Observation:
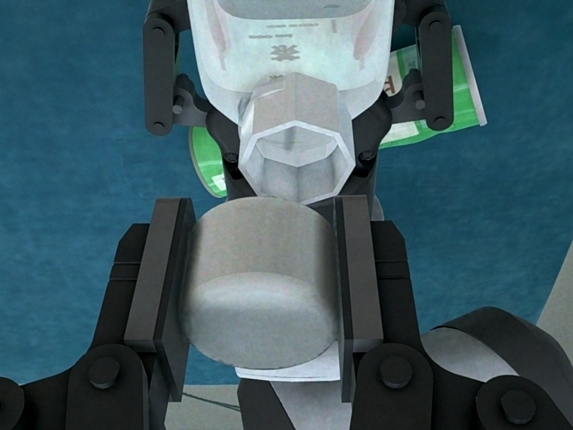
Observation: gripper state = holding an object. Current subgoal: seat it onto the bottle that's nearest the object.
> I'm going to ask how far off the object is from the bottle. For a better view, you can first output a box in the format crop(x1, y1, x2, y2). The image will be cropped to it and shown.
crop(120, 80, 420, 380)
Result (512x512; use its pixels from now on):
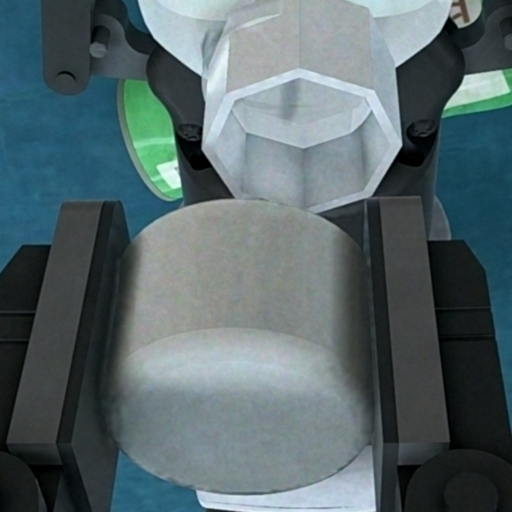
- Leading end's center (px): (246, 287)
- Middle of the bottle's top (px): (301, 147)
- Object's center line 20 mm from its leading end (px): (238, 421)
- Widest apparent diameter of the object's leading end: 257 px
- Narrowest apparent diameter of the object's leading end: 167 px
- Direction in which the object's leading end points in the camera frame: [0.02, -0.73, 0.69]
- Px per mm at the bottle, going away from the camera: 5.6
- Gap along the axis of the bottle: 18 mm
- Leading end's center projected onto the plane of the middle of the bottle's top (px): (250, 186)
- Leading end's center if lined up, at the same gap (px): (301, 249)
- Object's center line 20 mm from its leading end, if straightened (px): (240, 421)
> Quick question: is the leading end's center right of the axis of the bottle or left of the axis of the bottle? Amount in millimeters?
Left, 7 mm
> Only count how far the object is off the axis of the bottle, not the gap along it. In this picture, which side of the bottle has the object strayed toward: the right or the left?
It has strayed toward the left.
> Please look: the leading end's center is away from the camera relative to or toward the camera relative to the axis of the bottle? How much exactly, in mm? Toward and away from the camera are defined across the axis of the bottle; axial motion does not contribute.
Away, 7 mm
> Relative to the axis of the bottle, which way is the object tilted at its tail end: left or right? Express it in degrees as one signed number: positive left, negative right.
0
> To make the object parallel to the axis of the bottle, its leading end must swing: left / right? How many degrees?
0°
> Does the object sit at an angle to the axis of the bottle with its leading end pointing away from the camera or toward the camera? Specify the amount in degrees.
0°
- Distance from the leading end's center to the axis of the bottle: 10 mm
